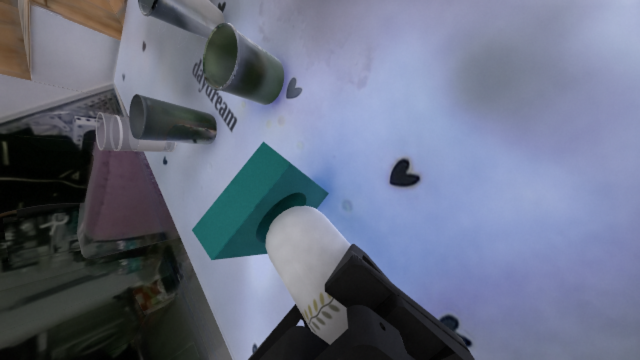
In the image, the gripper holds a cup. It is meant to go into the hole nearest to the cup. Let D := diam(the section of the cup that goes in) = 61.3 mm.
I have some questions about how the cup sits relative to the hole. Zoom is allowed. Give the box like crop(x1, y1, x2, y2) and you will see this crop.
crop(200, 150, 350, 300)
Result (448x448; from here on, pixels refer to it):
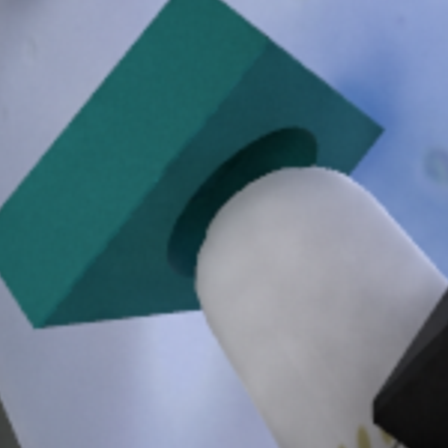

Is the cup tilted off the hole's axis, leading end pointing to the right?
yes

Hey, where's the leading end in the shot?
(259, 210)

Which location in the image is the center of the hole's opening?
(249, 202)

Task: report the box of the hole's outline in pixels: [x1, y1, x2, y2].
[166, 126, 317, 276]

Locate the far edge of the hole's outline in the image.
(274, 228)

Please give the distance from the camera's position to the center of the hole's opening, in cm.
20.5 cm

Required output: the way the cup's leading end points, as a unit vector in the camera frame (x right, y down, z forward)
[-0.61, -0.64, 0.47]

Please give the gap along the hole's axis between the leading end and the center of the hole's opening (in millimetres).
8.4 mm

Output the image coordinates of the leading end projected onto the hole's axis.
(265, 219)

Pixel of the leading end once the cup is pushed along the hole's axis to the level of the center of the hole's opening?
(243, 194)
